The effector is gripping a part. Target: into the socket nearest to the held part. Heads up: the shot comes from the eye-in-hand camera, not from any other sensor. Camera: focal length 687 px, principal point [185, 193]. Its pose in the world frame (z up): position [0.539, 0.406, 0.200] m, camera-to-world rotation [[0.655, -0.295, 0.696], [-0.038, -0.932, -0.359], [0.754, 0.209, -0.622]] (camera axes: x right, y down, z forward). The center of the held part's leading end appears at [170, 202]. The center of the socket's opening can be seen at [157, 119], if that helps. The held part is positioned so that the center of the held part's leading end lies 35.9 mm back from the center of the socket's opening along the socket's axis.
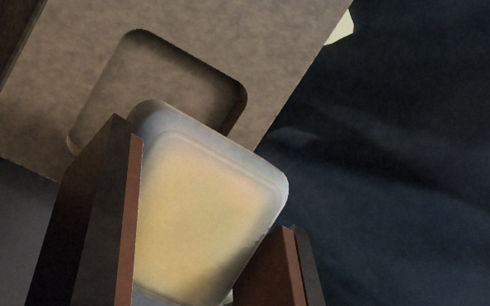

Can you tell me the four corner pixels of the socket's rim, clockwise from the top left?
[130, 19], [255, 91], [181, 207], [58, 148]
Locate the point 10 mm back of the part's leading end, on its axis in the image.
[183, 220]
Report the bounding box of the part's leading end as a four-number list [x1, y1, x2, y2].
[54, 87, 279, 303]
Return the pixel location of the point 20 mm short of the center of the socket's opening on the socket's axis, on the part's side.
[169, 150]
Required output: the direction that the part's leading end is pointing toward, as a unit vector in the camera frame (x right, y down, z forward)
[-0.27, -0.31, 0.91]
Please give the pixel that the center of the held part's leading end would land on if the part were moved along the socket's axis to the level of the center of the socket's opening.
[149, 138]
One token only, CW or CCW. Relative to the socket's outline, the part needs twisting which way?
CCW
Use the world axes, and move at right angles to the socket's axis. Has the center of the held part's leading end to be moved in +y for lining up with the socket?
yes
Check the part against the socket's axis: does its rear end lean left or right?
right
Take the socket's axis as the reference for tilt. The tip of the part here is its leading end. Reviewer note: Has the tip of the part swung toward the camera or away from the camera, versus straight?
The tip has swung 4° away from the camera.
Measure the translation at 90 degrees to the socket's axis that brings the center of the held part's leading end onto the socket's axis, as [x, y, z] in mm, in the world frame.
[1.4, 4.8, 1.7]
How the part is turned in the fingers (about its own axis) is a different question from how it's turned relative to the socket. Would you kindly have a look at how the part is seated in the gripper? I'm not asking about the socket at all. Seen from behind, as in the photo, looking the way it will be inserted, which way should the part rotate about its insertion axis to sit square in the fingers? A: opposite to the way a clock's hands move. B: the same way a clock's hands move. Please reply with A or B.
B
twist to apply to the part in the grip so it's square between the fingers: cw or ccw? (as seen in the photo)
cw
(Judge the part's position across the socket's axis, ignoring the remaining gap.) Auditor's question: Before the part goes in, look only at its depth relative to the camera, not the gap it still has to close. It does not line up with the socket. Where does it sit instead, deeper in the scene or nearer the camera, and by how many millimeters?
Deeper in the scene, 4.0 mm
